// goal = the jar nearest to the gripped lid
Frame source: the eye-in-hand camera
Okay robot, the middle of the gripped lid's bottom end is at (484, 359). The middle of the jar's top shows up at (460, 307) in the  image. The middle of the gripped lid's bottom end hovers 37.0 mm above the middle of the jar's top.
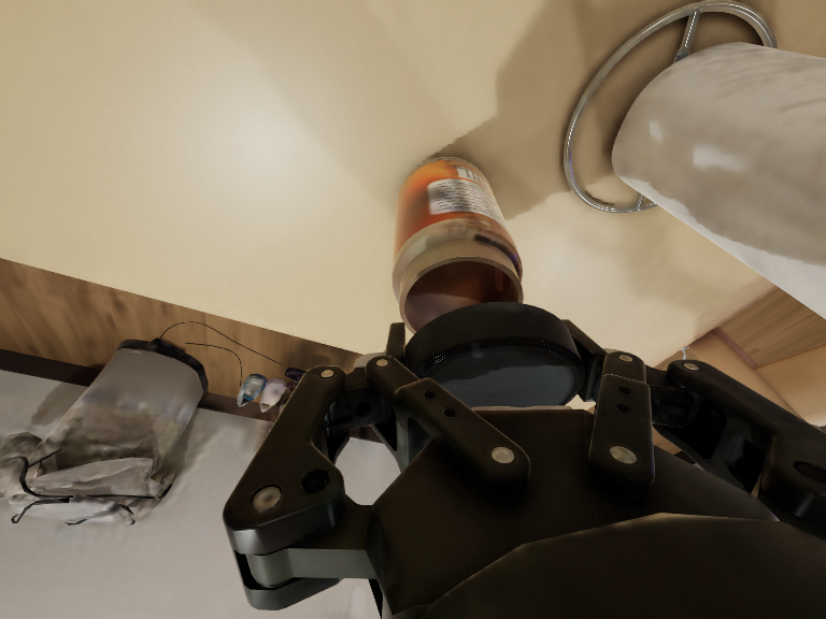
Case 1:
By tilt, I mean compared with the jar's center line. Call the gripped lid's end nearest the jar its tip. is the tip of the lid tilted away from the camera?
no
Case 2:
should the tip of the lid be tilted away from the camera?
yes
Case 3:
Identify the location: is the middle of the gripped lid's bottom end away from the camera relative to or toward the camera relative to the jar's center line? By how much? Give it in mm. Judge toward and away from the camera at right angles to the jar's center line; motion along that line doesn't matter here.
toward, 1.0 mm
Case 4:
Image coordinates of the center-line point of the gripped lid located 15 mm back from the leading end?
(490, 389)
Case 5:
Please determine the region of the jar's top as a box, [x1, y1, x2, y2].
[400, 256, 523, 347]
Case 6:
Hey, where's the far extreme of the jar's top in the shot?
(468, 346)
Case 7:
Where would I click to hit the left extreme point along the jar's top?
(400, 318)
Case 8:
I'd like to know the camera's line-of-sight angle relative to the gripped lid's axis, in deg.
56°
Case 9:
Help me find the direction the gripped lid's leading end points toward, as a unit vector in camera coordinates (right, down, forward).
[-0.02, -0.72, 0.69]
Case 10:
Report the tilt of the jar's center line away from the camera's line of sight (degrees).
44°
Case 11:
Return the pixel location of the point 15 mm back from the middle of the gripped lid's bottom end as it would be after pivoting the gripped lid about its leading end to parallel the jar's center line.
(490, 388)
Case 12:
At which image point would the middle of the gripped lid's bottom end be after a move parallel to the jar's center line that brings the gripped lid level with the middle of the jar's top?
(473, 304)
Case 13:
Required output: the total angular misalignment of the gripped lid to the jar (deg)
3°
